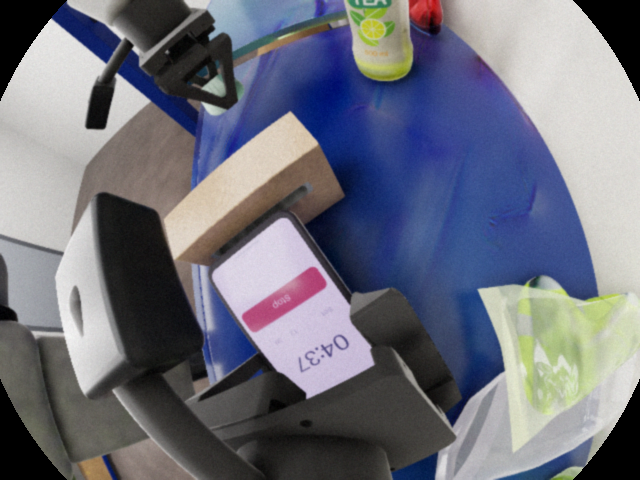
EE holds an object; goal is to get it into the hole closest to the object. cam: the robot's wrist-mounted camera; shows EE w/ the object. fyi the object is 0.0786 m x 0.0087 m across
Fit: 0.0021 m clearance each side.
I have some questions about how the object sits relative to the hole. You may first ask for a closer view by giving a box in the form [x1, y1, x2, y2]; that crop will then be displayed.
[110, 90, 500, 480]
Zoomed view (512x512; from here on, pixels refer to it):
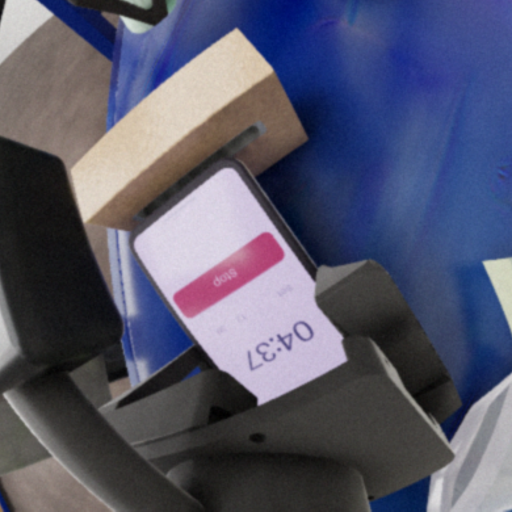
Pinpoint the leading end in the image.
(174,196)
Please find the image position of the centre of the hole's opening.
(195,175)
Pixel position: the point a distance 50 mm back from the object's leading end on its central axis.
(228,277)
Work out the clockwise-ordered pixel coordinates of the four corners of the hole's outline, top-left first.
(134,215), (254,123), (262,133), (149,219)
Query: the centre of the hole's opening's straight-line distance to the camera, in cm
17.1 cm
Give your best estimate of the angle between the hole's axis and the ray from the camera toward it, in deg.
60°
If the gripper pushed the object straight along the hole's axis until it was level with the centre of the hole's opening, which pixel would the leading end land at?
(169,185)
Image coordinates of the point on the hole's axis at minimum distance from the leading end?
(200,185)
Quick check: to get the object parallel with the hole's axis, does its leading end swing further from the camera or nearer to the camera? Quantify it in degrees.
Further, 14°
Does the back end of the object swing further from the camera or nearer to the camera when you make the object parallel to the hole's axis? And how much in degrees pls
Nearer, 14°
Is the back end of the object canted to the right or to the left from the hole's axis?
Right
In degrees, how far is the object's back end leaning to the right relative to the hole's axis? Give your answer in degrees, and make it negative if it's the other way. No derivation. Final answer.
7
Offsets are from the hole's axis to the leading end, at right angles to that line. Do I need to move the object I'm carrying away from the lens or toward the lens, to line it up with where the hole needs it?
I need to move it away from the lens.
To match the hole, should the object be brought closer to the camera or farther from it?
Farther
